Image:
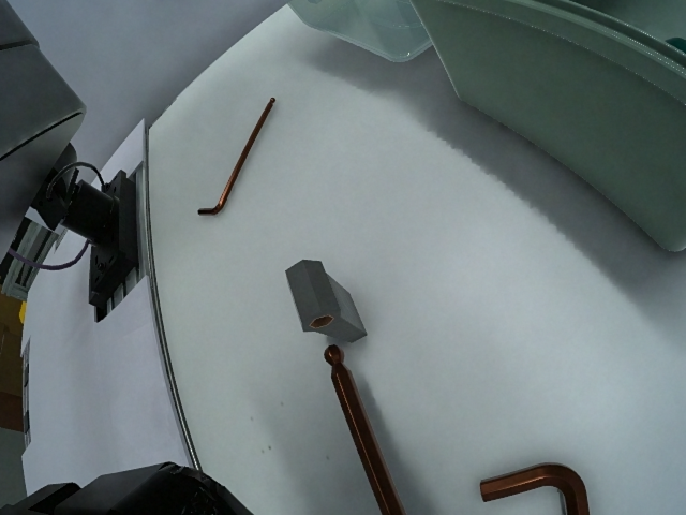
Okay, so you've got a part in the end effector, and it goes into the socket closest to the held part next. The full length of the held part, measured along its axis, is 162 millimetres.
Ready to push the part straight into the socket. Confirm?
Yes. It's lined up and straight, so guide it straight in.
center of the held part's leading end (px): [331, 346]
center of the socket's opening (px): [321, 321]
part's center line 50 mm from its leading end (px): [371, 459]
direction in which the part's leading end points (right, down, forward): [-0.32, -0.78, 0.53]
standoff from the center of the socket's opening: 12.5 mm
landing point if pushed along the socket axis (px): [322, 321]
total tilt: 2 degrees
